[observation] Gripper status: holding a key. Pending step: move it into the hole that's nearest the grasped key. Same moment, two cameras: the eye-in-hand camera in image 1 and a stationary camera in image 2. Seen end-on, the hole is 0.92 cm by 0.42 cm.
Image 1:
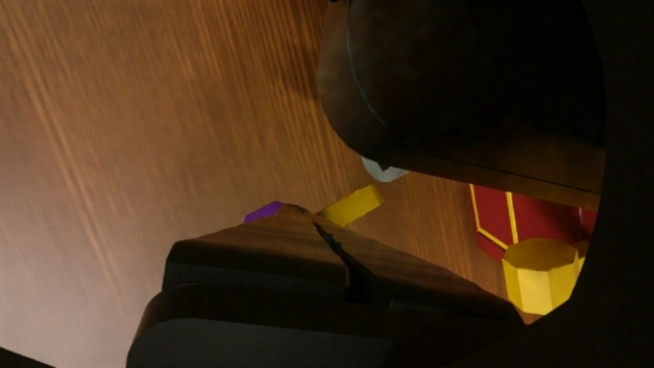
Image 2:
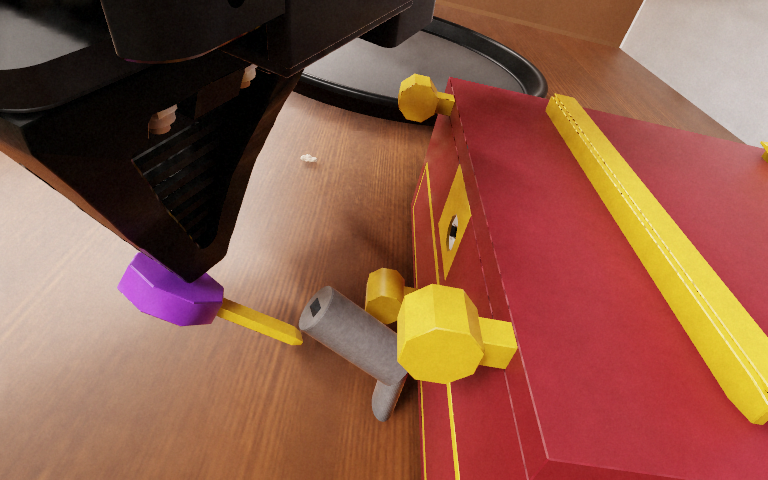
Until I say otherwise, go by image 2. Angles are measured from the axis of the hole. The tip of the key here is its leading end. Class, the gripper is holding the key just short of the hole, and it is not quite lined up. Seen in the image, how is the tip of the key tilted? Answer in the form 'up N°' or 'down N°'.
up 10.2°
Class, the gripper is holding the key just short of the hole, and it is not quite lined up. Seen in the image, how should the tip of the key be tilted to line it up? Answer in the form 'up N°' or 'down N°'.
down 10.2°
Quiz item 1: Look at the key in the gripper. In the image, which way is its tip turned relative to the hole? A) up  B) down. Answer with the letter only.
A
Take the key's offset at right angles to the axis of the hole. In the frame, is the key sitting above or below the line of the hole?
Below
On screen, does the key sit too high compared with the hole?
No
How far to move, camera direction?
6.7 mm away from the camera.
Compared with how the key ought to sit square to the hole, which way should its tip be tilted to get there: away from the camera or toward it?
Away from the camera
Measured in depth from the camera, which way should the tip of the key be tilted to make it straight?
Away from the camera
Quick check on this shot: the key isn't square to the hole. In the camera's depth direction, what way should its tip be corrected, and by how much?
Away from the camera, 2.8°
